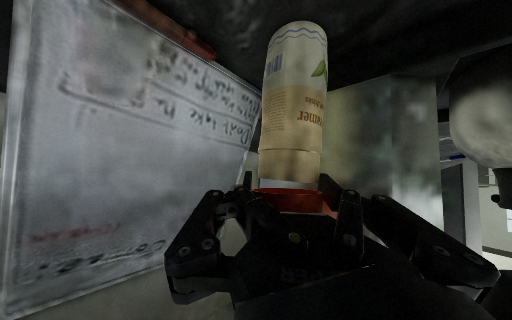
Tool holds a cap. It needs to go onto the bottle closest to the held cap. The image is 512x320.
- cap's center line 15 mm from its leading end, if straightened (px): (284, 204)
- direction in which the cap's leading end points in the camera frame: [0.02, -0.99, 0.11]
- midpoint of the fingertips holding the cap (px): (284, 177)
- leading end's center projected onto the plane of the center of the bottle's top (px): (286, 180)

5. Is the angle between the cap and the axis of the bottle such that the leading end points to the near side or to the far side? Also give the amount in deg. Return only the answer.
1° to the far side
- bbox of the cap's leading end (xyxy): [250, 187, 323, 194]
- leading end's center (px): (285, 190)

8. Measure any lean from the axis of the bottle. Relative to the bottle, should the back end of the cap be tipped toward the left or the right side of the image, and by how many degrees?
Toward the left side, 4 degrees
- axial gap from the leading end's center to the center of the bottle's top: 10.6 mm
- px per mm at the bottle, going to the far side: 0.0
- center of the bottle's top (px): (286, 180)
